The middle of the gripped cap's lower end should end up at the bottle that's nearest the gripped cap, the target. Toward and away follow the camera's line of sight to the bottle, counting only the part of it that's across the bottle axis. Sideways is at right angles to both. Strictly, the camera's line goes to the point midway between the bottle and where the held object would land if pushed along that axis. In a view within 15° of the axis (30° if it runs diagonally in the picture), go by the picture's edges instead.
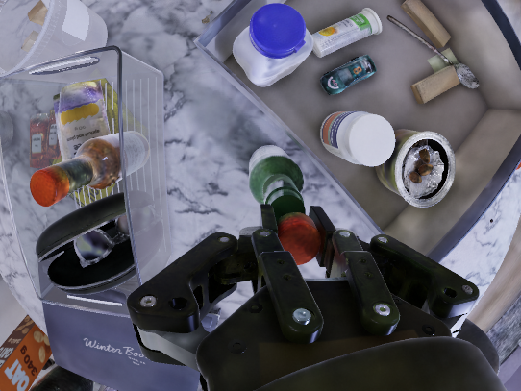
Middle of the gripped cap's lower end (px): (293, 232)
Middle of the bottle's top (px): (287, 213)
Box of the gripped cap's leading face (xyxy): [271, 211, 315, 251]
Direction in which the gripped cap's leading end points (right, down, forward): [-0.01, -0.40, 0.92]
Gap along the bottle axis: 0.0108 m
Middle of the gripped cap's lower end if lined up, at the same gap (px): (289, 219)
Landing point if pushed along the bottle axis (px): (291, 225)
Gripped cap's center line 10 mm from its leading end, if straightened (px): (296, 240)

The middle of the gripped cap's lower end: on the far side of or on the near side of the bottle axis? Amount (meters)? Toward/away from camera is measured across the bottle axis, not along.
0.0086 m to the far side

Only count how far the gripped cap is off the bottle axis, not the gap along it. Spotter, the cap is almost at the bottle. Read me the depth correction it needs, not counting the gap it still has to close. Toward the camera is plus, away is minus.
+8.6 mm

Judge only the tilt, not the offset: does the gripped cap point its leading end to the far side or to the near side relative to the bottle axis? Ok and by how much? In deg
5° to the near side
